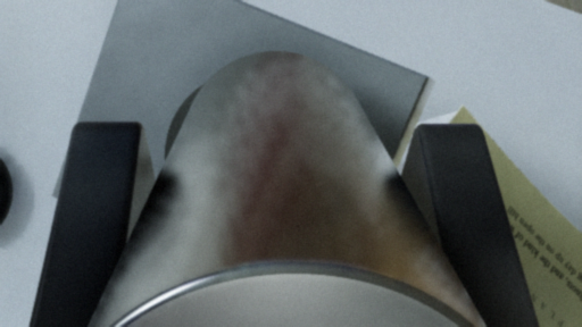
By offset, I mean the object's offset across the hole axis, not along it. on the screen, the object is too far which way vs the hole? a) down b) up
b
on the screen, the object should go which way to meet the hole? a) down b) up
a
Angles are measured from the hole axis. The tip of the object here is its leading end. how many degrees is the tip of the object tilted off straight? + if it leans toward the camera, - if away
-11°
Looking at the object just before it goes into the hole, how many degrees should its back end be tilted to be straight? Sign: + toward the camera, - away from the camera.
-11°
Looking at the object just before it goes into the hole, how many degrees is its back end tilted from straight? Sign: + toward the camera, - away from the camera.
+11°
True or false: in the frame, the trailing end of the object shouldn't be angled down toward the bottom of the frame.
True
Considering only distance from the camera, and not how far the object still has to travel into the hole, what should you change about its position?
Move it farther from the camera
